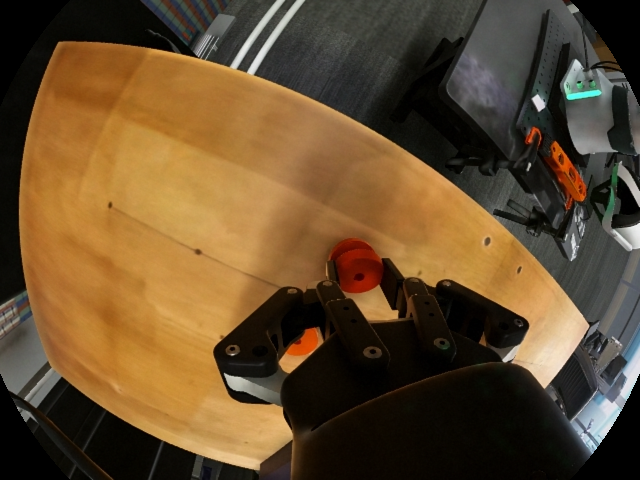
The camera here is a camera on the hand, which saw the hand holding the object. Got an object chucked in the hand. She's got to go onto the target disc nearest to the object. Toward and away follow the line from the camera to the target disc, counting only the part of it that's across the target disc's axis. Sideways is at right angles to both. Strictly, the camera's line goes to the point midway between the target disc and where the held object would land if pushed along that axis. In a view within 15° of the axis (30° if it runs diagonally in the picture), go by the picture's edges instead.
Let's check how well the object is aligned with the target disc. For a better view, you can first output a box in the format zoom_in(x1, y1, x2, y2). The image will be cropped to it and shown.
zoom_in(300, 220, 400, 320)
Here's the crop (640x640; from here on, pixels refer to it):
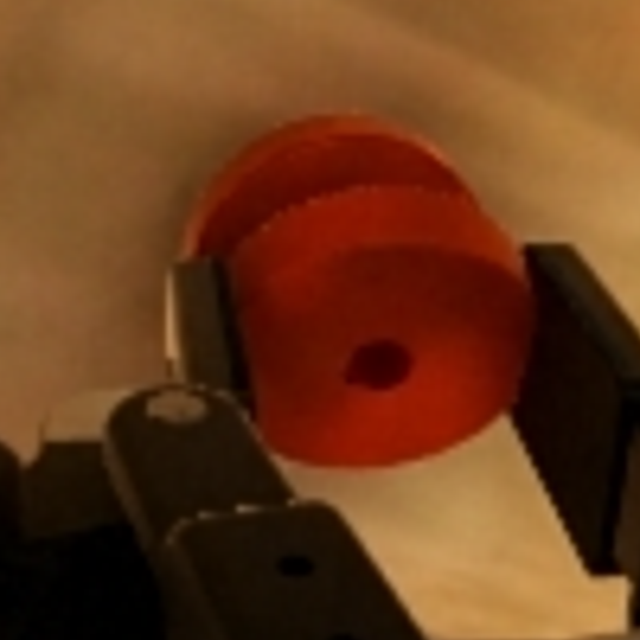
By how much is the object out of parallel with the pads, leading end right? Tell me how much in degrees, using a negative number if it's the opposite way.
0
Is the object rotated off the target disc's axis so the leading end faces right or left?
Right
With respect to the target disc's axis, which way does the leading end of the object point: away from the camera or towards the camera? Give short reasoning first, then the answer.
Leading end at [368, 307]
10 mm back along its center line: [380, 372]
If it were straight, that would be at [388, 344]
The difference has a component of 22.7 px away from the camera
At about 8.01 px/mm, that's 22.7 / 8.01 = 2.8 mm
Its tail end leans asin(2.8 / 10) = 16° that way, so its leading end points towards the camera
Final answer: Towards
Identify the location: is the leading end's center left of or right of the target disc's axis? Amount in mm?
1.0 mm right
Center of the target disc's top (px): [345, 283]
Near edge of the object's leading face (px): [297, 202]
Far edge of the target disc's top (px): [409, 401]
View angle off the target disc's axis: 26°
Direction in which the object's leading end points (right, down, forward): [-0.02, -0.62, 0.79]
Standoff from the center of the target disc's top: 8.7 mm
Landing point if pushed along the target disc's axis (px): [351, 277]
